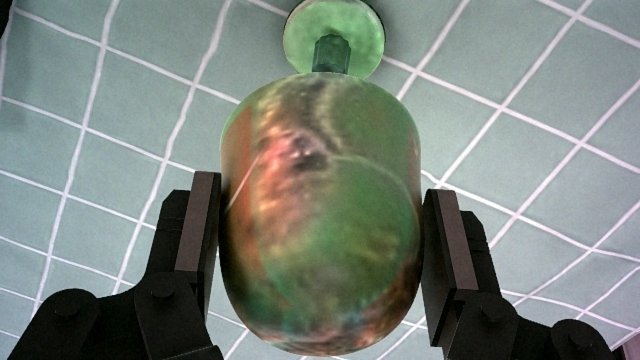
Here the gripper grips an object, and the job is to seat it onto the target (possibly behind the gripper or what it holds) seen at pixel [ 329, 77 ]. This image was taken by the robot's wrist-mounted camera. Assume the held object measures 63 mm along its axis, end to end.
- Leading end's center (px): x=320, y=153
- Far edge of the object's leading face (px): x=310, y=221
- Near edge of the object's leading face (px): x=332, y=69
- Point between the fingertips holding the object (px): x=322, y=212
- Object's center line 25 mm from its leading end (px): x=320, y=212
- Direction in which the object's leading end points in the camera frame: [0.00, -0.68, 0.73]
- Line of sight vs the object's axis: 41 degrees
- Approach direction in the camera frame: [0.09, -0.66, 0.75]
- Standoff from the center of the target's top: 46.6 mm
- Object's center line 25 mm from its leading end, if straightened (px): x=312, y=210
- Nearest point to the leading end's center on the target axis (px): x=317, y=161
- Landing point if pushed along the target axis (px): x=331, y=69

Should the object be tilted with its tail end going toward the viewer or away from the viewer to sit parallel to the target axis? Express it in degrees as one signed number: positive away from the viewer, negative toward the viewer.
-1

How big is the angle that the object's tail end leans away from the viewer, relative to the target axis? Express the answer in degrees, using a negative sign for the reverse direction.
1

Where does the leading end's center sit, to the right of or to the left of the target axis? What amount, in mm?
0.5 mm right

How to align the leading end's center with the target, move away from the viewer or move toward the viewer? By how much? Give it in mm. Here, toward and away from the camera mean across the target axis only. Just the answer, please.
3.5 mm away

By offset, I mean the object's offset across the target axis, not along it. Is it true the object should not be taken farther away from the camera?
No

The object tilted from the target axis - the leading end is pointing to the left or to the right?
Left

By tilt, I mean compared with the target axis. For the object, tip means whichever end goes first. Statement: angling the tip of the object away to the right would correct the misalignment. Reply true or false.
true
